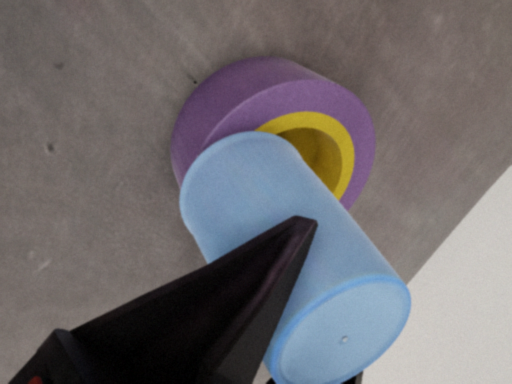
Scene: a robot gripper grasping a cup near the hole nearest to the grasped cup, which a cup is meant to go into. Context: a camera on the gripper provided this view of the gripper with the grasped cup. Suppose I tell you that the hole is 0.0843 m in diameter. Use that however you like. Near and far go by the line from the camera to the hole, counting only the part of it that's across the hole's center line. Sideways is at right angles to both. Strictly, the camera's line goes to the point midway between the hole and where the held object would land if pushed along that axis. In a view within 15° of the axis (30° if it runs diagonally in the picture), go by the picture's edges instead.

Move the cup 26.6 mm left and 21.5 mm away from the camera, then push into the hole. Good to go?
Not yet. That move goes the wrong way. Tilt the cup's tail end 7° away from the camera, pivoting on its leading end. Shift the cup 26.6 mm right and 21.5 mm away from the camera. Then push it straight in.
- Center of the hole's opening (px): (289, 185)
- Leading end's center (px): (247, 195)
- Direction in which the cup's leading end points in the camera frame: [-0.34, -0.46, 0.82]
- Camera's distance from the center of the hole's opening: 21.4 cm
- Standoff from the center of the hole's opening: 6.7 mm
